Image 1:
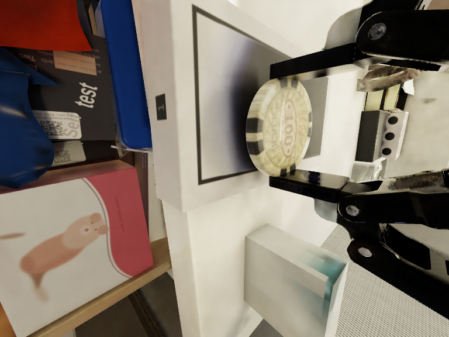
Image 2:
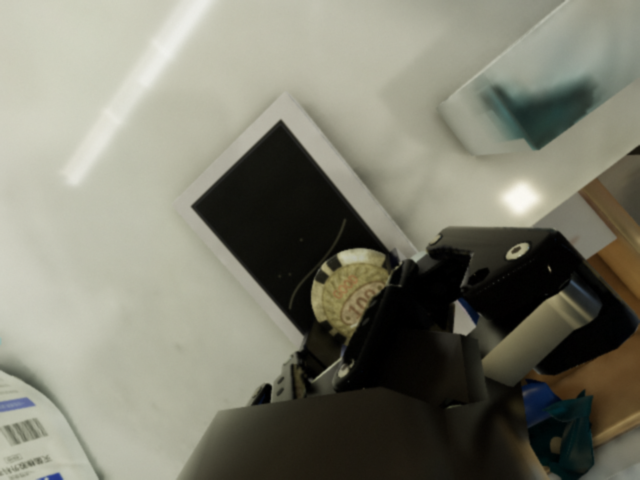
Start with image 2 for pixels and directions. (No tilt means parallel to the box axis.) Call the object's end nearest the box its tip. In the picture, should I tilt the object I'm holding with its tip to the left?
No

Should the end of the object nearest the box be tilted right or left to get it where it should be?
right

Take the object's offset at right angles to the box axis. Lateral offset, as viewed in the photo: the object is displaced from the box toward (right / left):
Right

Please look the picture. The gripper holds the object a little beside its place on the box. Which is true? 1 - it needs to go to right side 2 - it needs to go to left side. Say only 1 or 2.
2

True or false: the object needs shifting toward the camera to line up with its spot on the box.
True
